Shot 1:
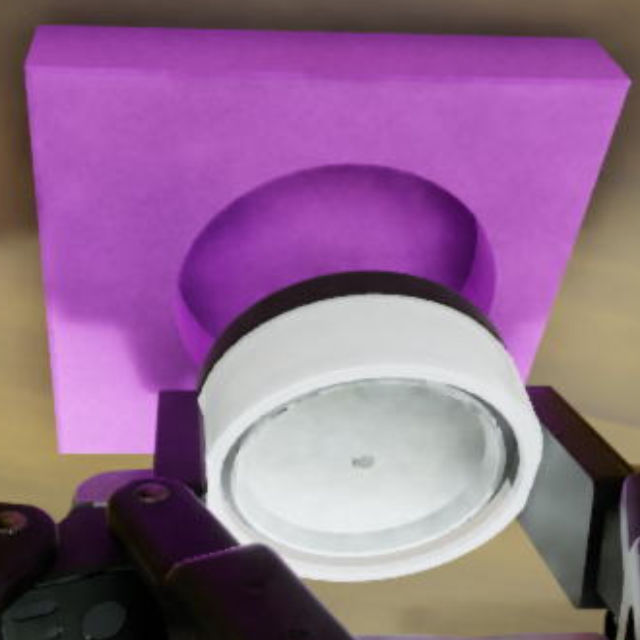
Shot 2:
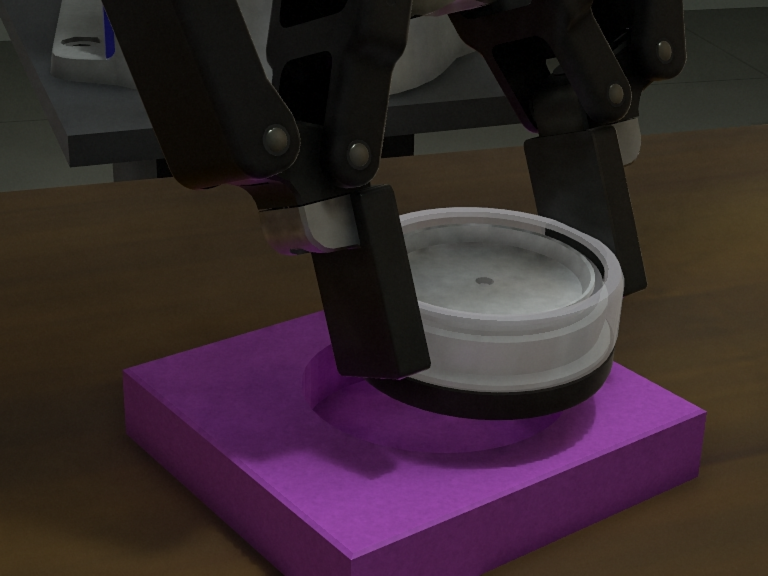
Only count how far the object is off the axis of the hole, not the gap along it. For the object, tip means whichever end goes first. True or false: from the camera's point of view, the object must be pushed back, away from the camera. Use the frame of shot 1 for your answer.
False
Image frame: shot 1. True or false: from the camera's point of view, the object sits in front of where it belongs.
False
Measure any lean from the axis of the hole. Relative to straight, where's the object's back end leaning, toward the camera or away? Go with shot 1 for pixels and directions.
It's leaning away from the camera.
